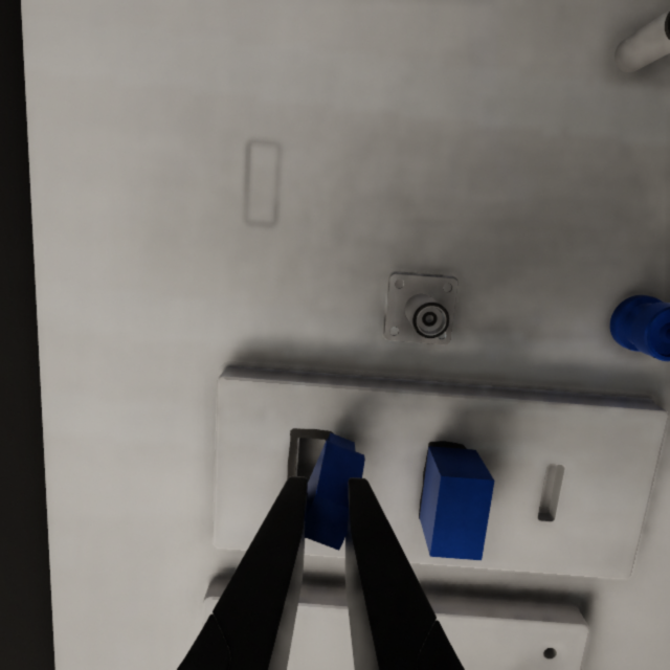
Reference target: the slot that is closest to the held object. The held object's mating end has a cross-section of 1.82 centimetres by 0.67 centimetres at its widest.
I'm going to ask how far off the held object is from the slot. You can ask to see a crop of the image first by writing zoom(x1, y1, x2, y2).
zoom(220, 370, 440, 590)
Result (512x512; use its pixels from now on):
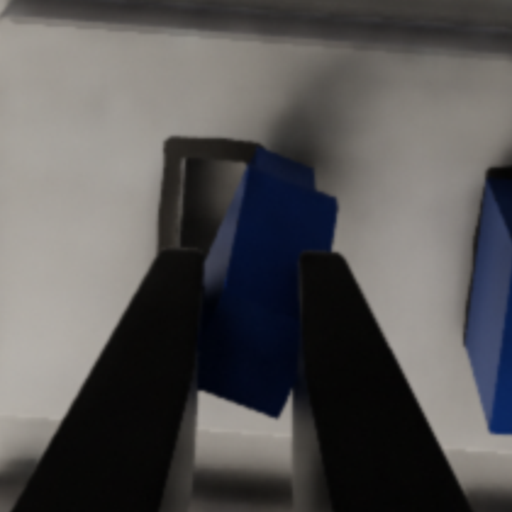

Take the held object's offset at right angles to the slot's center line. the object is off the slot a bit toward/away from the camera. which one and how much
toward, 3 mm

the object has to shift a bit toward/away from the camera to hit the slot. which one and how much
away, 3 mm

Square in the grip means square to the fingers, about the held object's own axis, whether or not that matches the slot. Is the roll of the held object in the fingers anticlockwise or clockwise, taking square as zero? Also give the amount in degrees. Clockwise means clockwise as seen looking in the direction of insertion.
20 degrees clockwise

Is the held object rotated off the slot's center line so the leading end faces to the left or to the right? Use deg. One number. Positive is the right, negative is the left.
0

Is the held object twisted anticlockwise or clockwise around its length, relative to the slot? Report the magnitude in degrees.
18 degrees clockwise

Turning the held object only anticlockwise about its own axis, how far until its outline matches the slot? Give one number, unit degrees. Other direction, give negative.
+18

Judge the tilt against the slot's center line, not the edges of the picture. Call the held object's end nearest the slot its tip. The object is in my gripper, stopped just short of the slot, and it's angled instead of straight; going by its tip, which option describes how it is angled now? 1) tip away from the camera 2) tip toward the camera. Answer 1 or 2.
1

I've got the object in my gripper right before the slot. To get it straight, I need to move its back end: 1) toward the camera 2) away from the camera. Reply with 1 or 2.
2

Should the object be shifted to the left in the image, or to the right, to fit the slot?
It should be shifted to the left.
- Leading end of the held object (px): [254, 229]
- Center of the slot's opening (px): [208, 238]
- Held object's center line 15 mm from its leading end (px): [252, 296]
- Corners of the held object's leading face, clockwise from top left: [257, 146], [314, 168], [250, 310], [194, 289]
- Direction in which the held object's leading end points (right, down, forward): [0.00, -0.17, 0.99]
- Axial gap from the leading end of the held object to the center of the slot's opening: 3 mm
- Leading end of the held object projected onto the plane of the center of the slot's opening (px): [254, 216]
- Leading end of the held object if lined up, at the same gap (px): [206, 252]
